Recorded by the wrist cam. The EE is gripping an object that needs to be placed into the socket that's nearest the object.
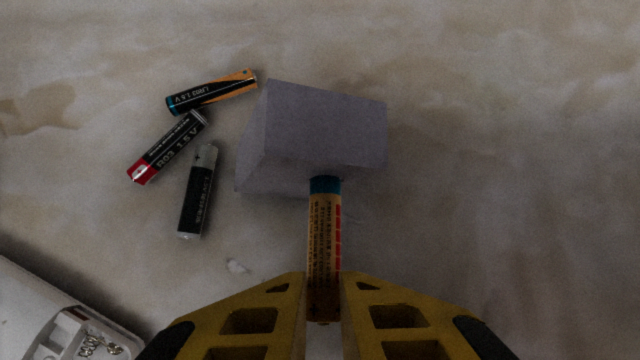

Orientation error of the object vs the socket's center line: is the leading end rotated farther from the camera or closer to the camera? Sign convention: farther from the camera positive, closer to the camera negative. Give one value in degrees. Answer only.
5.3
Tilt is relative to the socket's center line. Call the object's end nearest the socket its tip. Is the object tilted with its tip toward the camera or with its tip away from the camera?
It's tilted 5.3° with its tip away from the camera.
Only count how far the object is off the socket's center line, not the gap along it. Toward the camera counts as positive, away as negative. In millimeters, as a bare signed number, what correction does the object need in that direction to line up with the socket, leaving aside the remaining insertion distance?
-6.8
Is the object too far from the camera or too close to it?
Too close to the camera, by 6.8 mm.
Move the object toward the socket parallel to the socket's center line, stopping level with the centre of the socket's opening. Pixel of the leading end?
x=325, y=175
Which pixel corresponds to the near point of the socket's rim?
x=326, y=176
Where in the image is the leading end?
x=325, y=178
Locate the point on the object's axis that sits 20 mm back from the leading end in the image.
x=324, y=240
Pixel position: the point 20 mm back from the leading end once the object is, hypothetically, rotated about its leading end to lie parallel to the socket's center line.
x=324, y=241
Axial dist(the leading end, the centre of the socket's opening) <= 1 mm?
yes
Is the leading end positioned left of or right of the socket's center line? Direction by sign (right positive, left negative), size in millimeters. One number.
-0.4
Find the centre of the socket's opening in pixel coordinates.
x=326, y=180
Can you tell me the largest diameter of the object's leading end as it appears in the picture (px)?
31
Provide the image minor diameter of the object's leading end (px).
10
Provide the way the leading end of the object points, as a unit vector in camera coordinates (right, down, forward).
[0.02, -0.95, 0.30]
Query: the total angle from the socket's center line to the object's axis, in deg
5.3
